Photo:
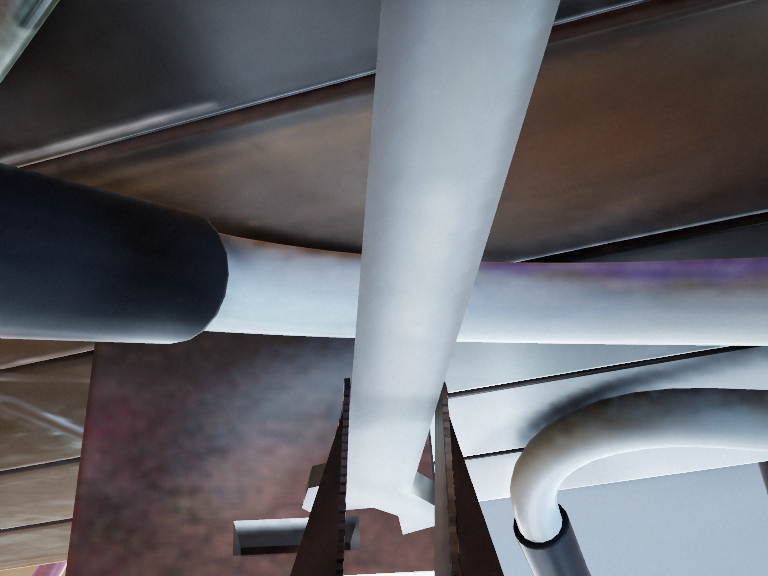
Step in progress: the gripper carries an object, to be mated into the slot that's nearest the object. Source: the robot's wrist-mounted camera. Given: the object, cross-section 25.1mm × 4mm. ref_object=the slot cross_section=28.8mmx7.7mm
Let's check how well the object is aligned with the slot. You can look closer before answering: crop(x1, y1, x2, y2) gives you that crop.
crop(130, 216, 490, 576)
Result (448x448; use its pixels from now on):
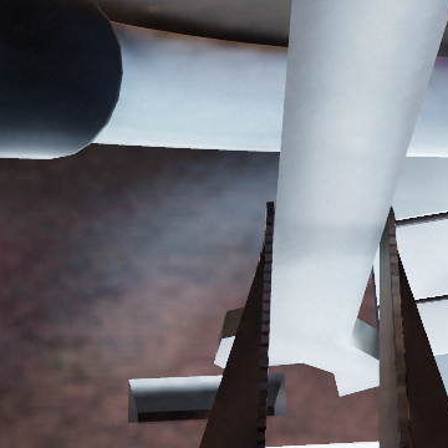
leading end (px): [297, 377]
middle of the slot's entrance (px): [207, 397]
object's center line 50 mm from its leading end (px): [327, 245]
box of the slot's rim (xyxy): [127, 372, 286, 422]
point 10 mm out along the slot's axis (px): [208, 384]
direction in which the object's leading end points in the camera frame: [-0.08, 0.54, 0.83]
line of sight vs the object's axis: 17 degrees
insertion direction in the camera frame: [-0.10, 0.50, 0.86]
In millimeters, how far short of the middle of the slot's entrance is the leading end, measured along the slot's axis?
Hard to tell from nearly end-on: about 19 to 39 mm. A look from the side would help.
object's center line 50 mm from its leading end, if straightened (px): [337, 268]
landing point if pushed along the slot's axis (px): [281, 420]
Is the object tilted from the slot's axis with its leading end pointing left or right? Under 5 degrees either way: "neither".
neither
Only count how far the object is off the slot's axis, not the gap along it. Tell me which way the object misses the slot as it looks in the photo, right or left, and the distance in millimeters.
Right, 13.8 millimeters
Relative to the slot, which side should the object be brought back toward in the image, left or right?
Left
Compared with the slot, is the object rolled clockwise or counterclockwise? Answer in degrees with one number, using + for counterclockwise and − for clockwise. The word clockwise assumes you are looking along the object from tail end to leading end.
-11
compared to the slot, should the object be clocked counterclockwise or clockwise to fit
counterclockwise
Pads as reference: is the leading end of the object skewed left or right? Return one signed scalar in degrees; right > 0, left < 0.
0
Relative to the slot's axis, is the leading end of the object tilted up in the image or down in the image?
down
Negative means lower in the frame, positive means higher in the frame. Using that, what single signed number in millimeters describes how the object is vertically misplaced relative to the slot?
-3.9 mm
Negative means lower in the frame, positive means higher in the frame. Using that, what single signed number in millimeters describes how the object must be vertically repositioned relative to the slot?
+3.9 mm
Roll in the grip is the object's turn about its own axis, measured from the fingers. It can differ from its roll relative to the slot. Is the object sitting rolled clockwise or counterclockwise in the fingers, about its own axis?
clockwise
